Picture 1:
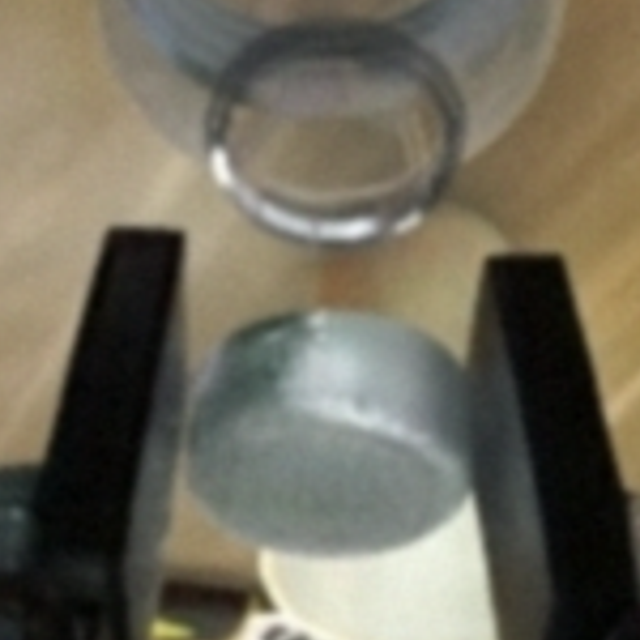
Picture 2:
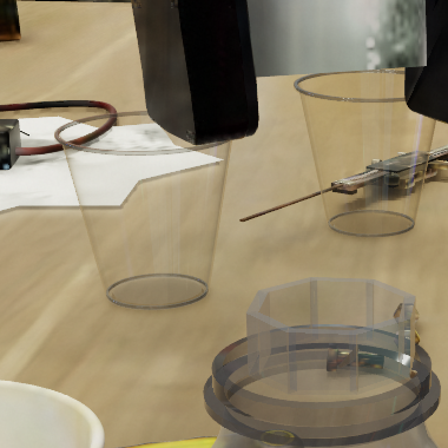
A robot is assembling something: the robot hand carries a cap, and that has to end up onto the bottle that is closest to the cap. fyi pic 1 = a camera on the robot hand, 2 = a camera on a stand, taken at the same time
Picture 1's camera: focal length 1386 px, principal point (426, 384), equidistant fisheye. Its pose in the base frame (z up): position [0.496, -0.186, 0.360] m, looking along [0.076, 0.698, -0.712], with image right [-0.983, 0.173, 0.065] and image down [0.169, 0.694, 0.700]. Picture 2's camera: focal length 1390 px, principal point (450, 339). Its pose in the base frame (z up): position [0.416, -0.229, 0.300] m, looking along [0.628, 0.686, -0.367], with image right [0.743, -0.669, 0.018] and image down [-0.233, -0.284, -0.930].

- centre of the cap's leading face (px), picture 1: (330, 395)
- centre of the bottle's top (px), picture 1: (331, 183)
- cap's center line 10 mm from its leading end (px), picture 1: (331, 488)
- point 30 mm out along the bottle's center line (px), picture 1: (335, 381)
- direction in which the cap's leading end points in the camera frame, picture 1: [-0.04, -0.83, 0.56]
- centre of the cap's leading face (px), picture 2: (317, 73)
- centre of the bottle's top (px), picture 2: (332, 304)
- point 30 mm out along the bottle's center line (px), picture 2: (328, 59)
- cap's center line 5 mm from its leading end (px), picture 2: (314, 30)
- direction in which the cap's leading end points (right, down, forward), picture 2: [0.06, 0.98, 0.20]
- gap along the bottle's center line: 27.7 mm
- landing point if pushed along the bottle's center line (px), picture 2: (321, 293)
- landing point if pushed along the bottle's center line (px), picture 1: (327, 214)
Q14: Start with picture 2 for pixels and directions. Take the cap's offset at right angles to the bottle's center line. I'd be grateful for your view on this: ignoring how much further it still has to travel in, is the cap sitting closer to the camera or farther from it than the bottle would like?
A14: farther
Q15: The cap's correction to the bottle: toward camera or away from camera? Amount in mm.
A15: Toward camera, 3.9 mm.
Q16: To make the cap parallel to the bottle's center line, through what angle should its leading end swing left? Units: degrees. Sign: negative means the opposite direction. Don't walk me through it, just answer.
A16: 4
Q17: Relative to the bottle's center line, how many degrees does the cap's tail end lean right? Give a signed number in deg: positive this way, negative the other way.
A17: -4
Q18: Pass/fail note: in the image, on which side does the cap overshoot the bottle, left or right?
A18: Left
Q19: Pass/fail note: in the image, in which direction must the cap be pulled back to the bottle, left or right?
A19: Right
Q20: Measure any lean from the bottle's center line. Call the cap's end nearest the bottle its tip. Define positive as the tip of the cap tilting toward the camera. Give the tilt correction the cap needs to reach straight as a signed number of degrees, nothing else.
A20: -11
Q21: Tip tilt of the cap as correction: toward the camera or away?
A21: As correction, the tip should be tilted 11° away from the camera.
